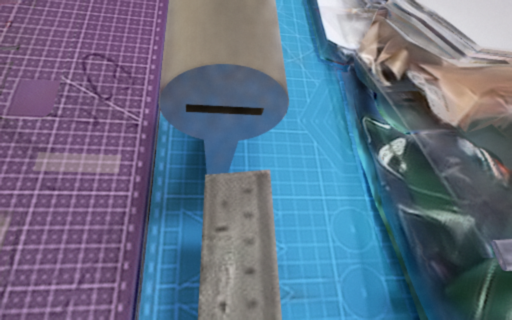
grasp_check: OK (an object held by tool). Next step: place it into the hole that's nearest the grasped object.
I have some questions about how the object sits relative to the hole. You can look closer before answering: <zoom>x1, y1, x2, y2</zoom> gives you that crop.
<zoom>90, 10, 400, 320</zoom>
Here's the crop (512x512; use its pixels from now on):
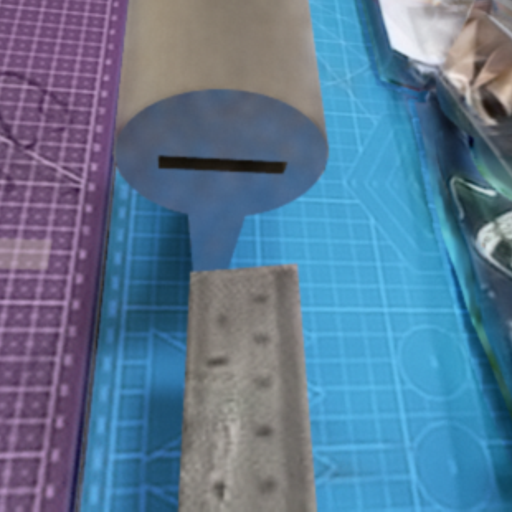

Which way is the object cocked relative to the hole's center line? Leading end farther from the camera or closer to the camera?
farther

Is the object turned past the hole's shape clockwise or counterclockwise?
counterclockwise

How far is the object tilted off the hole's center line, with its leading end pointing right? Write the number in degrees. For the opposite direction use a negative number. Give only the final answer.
+1

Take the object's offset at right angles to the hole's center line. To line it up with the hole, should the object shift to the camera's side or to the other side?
the camera's side

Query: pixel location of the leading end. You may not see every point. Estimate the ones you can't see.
[243, 269]

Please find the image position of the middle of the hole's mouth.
[223, 165]

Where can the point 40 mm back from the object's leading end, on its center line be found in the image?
[246, 442]

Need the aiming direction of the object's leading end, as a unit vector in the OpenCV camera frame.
[-0.04, -0.85, 0.53]

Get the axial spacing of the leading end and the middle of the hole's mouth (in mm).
20.2 mm

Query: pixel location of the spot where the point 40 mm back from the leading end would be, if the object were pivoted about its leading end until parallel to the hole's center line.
[250, 444]

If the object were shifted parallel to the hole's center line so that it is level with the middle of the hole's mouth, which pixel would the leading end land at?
[241, 198]

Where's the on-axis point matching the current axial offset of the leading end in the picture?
[224, 241]
